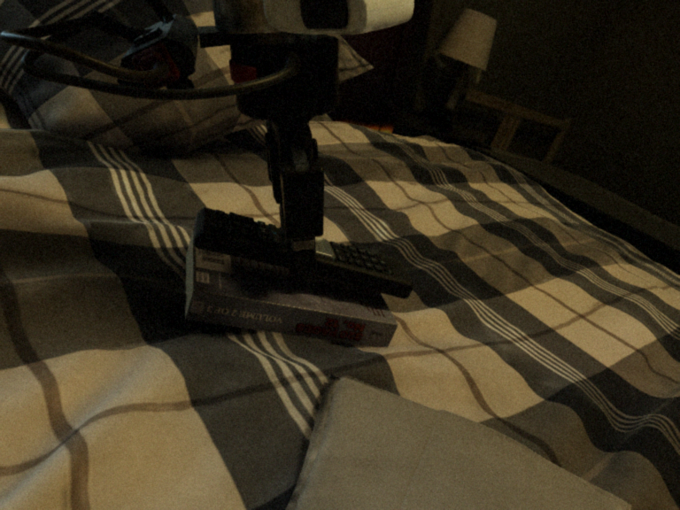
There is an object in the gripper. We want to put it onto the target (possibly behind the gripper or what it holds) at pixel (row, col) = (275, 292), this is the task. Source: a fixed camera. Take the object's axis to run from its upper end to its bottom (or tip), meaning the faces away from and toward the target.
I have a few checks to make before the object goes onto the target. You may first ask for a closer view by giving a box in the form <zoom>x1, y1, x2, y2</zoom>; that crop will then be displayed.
<zoom>100, 100, 510, 510</zoom>
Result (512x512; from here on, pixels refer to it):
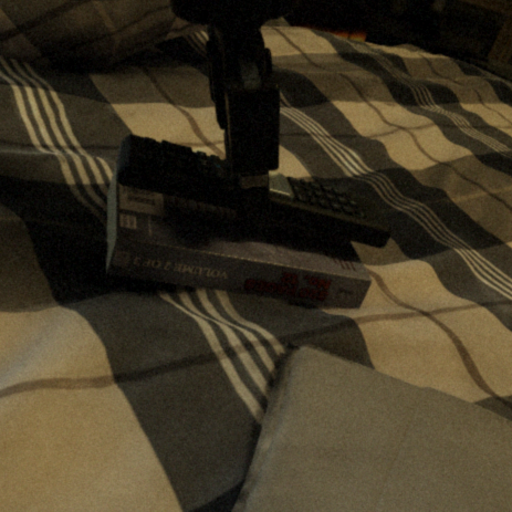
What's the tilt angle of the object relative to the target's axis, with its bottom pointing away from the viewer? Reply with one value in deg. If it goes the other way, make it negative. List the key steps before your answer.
If it were straight, the object would be seen about 65° from end-on
It's seen about 66° from end-on
Its upper end leans 66 - 65 = 1° away from the viewer, so its bottom points toward the viewer
So: -1
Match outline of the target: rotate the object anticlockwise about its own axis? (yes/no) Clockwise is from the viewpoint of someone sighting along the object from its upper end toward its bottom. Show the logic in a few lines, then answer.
Across its bottom, its midline runs from [118, 172] to [371, 235]
Matched to the target, that would run from [118, 174] to [370, 233]
So it's rolled about 2° clockwise
So: Yes
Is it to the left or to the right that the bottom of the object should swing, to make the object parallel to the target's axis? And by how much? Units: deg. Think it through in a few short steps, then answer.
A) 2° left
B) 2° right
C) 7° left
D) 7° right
Bottom at [253, 206]
10 mm back along its center line: [258, 193]
If it were straight, that would be at [258, 193]
The difference has a component of 0.5 px to the right
At about 1.48 px/mm, that's 0.5 / 1.48 = 0.3 mm
Its upper end leans asin(0.3 / 10) = 2° that way, so its bottom points to the left
So: B
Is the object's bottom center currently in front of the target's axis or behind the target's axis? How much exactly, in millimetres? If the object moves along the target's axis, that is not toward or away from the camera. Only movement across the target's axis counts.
In front, 4.8 mm
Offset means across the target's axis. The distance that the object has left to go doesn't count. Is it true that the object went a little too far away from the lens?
No
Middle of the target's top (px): [240, 218]
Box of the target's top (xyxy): [115, 160, 373, 280]
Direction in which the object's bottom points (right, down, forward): [-0.36, 0.85, 0.37]
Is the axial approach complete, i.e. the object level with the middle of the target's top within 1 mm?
No
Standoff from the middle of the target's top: 14.7 mm
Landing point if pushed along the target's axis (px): [247, 224]
